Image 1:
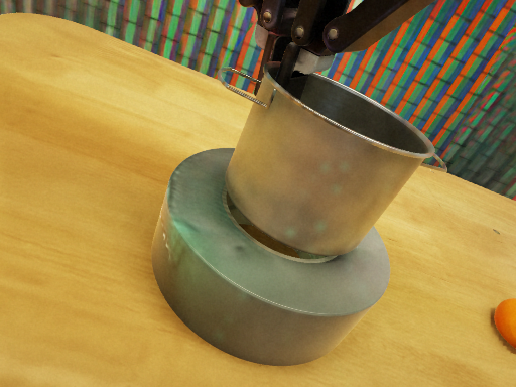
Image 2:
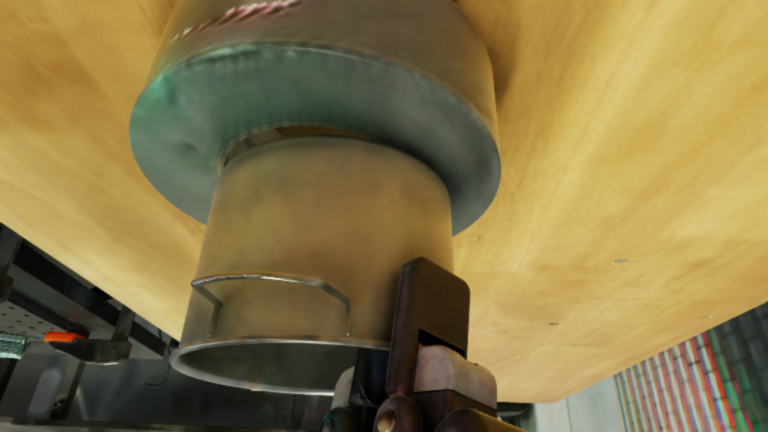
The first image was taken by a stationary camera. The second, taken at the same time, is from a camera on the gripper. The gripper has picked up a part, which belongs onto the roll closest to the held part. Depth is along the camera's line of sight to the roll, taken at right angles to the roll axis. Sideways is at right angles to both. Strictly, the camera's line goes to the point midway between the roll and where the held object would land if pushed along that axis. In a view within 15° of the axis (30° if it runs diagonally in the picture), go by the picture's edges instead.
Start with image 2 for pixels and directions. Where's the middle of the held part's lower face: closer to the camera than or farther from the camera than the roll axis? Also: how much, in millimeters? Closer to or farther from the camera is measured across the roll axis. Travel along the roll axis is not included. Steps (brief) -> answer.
Image 2: leading end at (335,199), roll at (320,187)
Image 1: leading end at (292,203), roll at (285,211)
Let g be the gap along the axis, d the offset away from image 2's camera, and s the offset to the right in image 2
s ≈ 6.5 mm
In image 2 it looks 4.0 mm out along the axis: 0.85 g + 0.53 d - 0.01 s = 4.0
In image 1 it looks 1.7 mm across the axis (right is positive): 0.99 d - 0.11 s = 1.7
Solving: g = 3.3 mm, d = 2.4 mm
=> Farther, 2.4 mm

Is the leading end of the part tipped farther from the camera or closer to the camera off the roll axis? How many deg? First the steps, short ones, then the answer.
If it were straight, the part would be seen about 59° from end-on
It's seen about 60° from end-on
Its back end leans 60 - 59 = 1° farther from the camera, so its leading end points closer to the camera
=> Closer, 1°

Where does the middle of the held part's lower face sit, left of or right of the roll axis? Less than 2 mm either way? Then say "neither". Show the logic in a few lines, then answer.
Leading end at (335,199), roll at (320,187)
Gap along the axis ≈ 3.3 mm
Pushed straight on, it lands at (336,192)
Its miss has a component of 16.3 px right
Scale that way ≈ 2.51 px/mm
Offset = 16.3 / 2.51 = 6.5 mm
=> Right
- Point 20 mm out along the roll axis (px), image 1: (299,185)
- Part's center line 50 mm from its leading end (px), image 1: (332,133)
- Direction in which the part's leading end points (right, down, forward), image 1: [-0.38, 0.78, 0.50]
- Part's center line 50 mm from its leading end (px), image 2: (326,322)
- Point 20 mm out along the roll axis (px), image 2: (314,231)
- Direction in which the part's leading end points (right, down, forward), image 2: [0.02, -0.88, 0.47]
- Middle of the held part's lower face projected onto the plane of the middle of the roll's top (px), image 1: (290,207)
